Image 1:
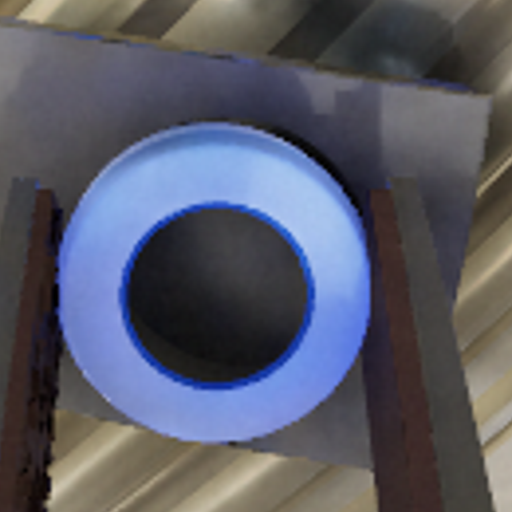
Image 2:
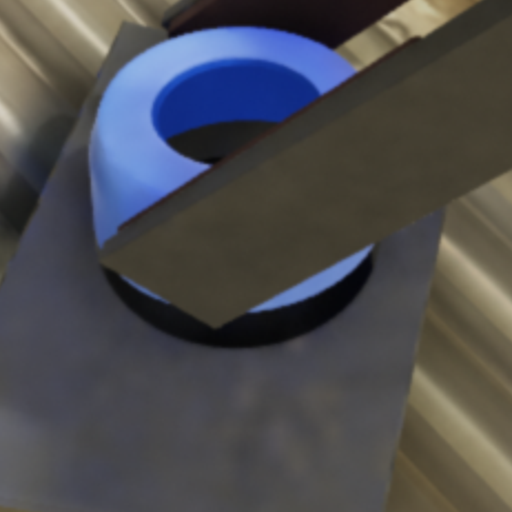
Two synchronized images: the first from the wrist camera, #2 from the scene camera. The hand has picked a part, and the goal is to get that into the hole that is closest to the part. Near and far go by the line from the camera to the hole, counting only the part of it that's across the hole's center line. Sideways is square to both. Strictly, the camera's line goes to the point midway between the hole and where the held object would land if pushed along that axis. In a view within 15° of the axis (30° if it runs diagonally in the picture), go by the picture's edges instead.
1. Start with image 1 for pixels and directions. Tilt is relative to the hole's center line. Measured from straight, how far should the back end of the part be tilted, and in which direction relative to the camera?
10°, away from the camera
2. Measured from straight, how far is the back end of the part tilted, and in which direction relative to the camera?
10°, toward the camera
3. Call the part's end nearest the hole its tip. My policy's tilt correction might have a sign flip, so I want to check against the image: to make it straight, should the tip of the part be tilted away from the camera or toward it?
The tip should be tilted toward the camera.
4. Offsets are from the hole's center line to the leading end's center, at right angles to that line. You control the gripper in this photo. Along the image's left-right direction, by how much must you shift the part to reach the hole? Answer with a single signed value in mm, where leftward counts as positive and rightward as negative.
-1.0 mm
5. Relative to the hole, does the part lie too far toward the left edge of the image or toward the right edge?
It lies too far toward the left edge.
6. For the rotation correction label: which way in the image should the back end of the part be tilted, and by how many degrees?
Left, 6°
